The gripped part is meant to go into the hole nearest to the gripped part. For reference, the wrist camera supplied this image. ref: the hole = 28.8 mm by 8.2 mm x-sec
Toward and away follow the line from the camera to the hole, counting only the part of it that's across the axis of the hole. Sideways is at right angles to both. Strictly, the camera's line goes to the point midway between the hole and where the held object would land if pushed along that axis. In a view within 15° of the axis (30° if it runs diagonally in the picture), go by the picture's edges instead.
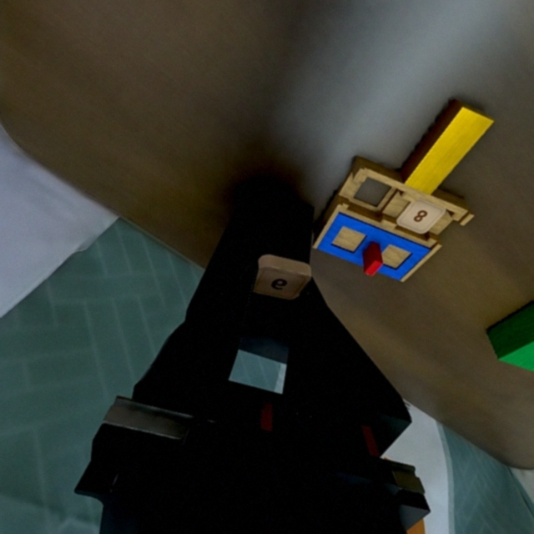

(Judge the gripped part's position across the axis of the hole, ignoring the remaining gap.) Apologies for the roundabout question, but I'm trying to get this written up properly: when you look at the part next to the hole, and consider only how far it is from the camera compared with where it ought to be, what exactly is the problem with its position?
It's too far from the camera
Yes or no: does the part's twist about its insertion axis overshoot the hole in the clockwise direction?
No
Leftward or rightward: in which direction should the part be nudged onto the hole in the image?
Rightward
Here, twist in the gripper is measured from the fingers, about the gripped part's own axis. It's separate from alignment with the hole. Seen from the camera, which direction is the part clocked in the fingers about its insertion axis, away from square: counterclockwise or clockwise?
counterclockwise
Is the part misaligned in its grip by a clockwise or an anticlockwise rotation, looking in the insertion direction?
Anticlockwise
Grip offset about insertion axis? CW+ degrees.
-5.9°
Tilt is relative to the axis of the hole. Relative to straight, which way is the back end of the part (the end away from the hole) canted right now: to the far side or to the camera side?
Camera side
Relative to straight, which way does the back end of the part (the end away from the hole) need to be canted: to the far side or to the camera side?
Far side
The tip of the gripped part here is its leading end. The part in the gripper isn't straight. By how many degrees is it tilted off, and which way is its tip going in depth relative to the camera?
7.7°, tip away from the camera
